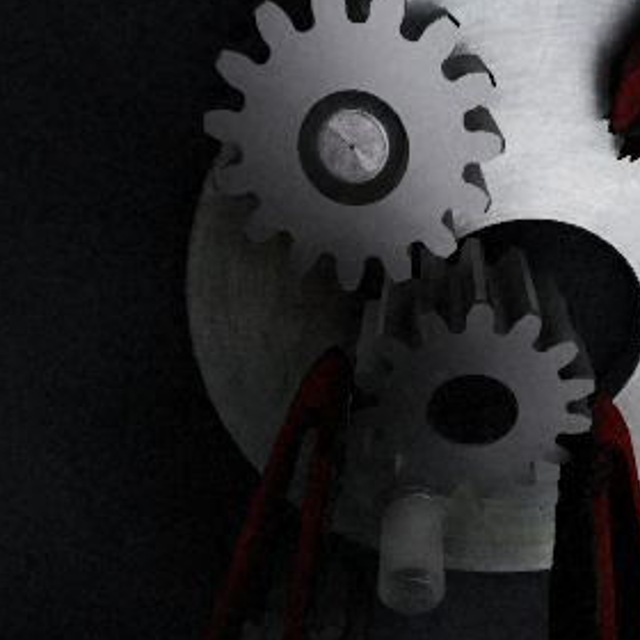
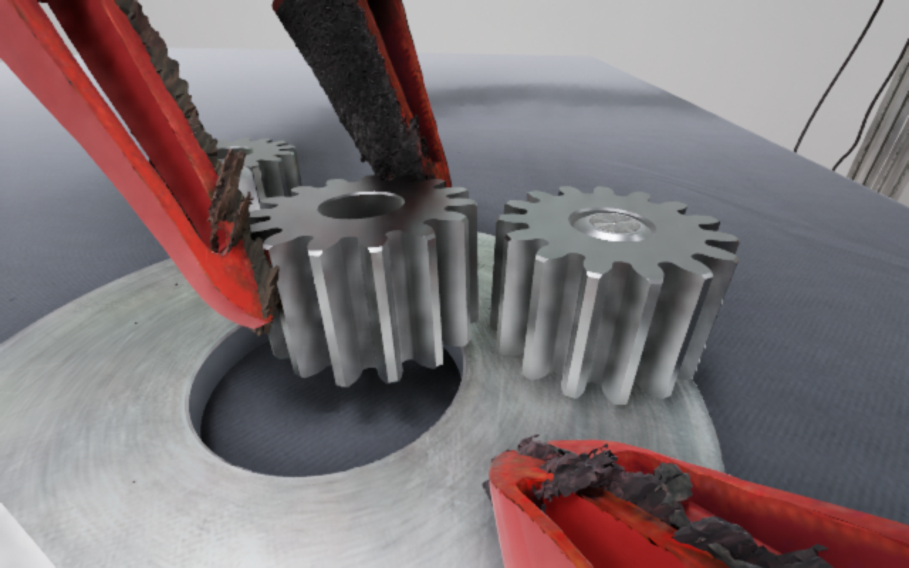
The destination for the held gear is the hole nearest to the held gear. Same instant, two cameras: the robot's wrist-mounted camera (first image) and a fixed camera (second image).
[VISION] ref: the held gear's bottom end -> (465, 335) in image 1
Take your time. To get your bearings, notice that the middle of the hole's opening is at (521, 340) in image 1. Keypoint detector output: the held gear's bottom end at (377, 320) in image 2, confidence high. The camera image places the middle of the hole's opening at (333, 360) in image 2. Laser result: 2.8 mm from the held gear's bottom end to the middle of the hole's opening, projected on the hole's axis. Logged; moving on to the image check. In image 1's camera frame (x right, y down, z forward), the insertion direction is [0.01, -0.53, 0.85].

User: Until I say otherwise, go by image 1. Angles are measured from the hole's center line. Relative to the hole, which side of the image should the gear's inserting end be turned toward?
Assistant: Left

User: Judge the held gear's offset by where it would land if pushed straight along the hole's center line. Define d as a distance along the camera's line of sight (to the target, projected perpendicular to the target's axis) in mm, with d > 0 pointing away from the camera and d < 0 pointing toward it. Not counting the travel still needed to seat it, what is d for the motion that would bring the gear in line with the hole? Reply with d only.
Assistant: 5.5

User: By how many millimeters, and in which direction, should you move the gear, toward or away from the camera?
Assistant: 5.5 mm away from the camera

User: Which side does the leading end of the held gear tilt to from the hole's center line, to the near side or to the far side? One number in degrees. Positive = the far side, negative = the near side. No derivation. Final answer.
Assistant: -3.1

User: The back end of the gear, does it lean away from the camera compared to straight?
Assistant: Yes

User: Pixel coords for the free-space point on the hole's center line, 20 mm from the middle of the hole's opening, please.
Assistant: (536, 392)

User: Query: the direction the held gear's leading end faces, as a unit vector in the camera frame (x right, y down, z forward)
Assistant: [0.03, -0.58, 0.81]

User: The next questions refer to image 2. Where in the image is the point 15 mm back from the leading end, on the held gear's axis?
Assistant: (368, 255)

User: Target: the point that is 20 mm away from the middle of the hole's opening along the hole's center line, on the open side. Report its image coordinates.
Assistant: (318, 270)

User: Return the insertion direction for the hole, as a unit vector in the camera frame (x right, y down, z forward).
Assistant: [-0.01, 0.86, 0.52]

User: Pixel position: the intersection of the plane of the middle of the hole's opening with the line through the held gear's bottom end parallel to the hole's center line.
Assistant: (378, 330)

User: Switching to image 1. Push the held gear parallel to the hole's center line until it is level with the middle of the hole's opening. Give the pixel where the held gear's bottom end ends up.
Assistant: (465, 329)

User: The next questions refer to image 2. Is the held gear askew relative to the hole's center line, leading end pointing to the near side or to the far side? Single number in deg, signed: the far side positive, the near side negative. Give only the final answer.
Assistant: -3.2

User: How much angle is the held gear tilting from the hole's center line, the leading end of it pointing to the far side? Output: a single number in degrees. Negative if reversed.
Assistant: -3.2
